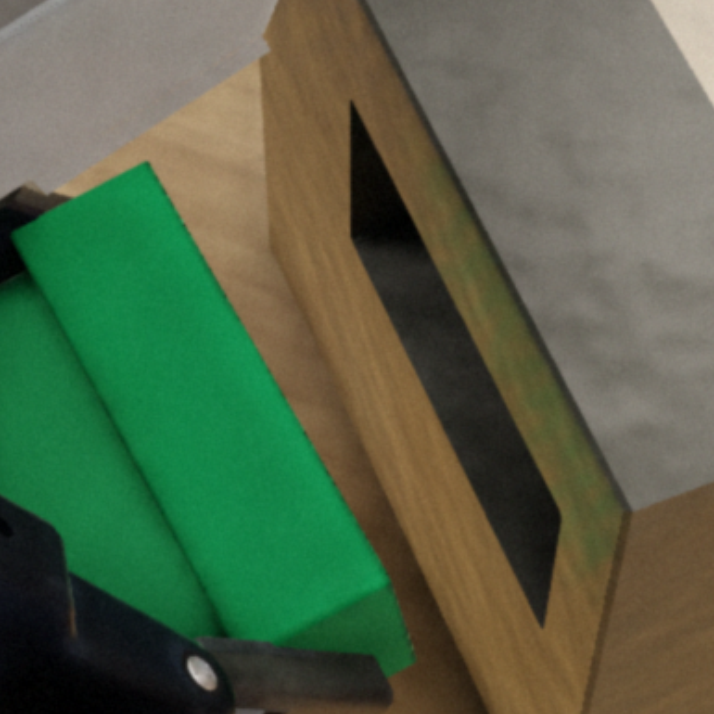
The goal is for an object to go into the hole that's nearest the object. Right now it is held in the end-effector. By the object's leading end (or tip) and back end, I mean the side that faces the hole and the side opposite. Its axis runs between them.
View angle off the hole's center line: 77°
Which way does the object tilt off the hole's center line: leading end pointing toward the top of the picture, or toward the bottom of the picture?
Up
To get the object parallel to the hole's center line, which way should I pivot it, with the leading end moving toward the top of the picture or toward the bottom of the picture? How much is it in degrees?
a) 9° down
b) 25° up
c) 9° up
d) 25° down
a
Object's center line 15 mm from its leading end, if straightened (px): (167, 453)
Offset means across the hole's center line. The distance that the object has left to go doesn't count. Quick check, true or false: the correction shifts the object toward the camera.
False
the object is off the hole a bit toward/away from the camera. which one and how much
toward, 1.6 mm
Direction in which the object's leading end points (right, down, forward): [0.87, -0.48, 0.12]
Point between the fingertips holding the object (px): (215, 498)
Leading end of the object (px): (283, 412)
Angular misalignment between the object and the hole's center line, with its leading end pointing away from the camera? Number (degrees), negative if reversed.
-6
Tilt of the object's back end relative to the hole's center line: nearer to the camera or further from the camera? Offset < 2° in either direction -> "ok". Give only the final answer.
Further
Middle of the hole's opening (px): (446, 364)
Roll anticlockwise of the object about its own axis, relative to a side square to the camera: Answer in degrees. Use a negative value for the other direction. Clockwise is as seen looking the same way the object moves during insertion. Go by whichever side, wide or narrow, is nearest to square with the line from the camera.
25
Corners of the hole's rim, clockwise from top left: (350, 96), (562, 515), (543, 632), (350, 238)
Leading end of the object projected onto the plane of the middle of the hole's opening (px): (446, 355)
